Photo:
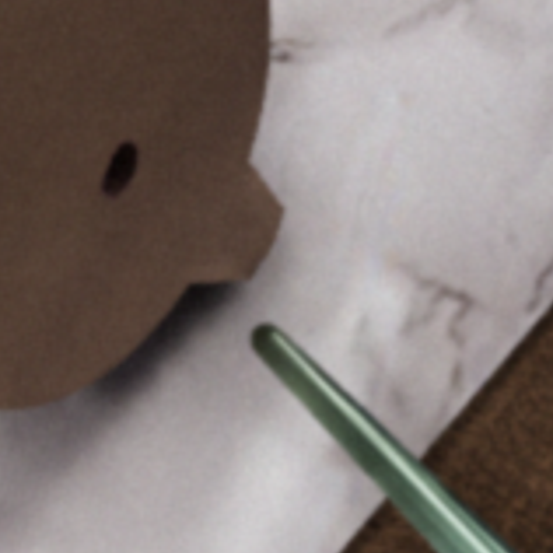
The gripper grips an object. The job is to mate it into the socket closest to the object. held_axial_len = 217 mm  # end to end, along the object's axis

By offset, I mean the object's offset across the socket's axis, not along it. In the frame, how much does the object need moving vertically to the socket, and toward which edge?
6.2 mm, toward the top edge
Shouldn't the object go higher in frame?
Yes
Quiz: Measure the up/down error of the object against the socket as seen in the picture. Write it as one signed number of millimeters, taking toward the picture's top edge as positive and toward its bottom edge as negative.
-6.2 mm
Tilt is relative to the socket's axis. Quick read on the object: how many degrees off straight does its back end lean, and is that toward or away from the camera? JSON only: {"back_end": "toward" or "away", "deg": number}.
{"back_end": "toward", "deg": 4.6}
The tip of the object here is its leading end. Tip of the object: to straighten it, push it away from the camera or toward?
Toward
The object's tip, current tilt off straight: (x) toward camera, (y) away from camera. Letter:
y
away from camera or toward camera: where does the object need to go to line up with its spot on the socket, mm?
toward camera, 3.8 mm
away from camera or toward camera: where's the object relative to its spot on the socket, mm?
away from camera, 3.8 mm
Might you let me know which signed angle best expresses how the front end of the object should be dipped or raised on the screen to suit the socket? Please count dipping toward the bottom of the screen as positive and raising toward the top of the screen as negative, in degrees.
+14.7°
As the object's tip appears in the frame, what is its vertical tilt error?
Tip tilted up
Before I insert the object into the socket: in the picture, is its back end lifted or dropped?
Dropped
